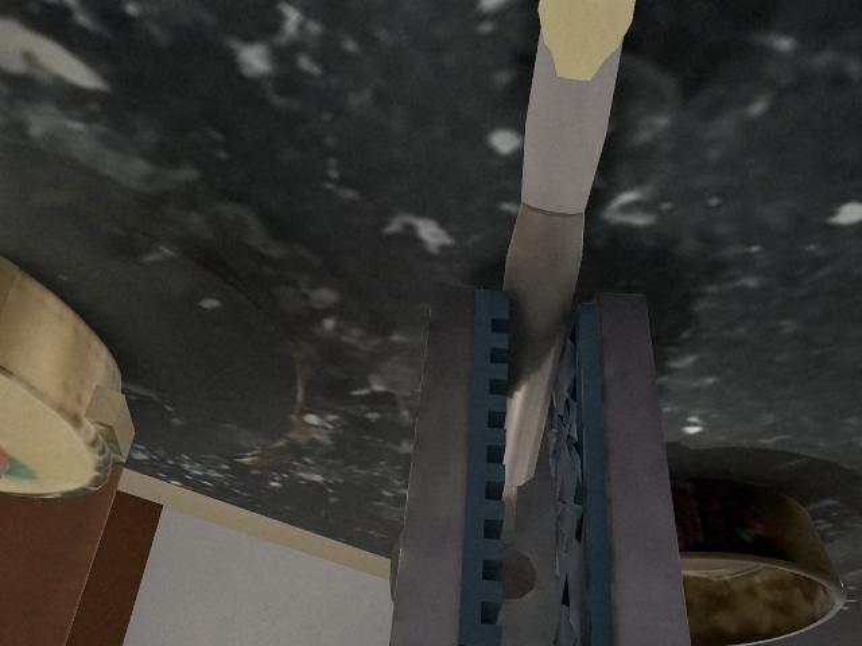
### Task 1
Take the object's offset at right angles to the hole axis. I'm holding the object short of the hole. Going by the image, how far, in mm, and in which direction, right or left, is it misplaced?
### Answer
4 mm, left
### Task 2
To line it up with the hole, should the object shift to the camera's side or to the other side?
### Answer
the camera's side
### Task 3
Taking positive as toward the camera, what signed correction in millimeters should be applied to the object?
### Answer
+7 mm
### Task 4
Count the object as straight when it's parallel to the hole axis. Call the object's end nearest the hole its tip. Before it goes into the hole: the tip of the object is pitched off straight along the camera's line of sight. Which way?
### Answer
Toward the lens
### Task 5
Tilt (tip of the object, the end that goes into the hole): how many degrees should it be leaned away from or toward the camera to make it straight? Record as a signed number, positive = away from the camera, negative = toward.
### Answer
4°
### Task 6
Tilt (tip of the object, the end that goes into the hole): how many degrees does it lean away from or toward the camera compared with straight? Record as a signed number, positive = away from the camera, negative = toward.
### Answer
-4°
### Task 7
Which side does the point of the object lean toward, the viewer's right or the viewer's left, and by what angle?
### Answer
The viewer's right, 2°
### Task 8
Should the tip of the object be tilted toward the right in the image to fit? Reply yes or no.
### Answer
no
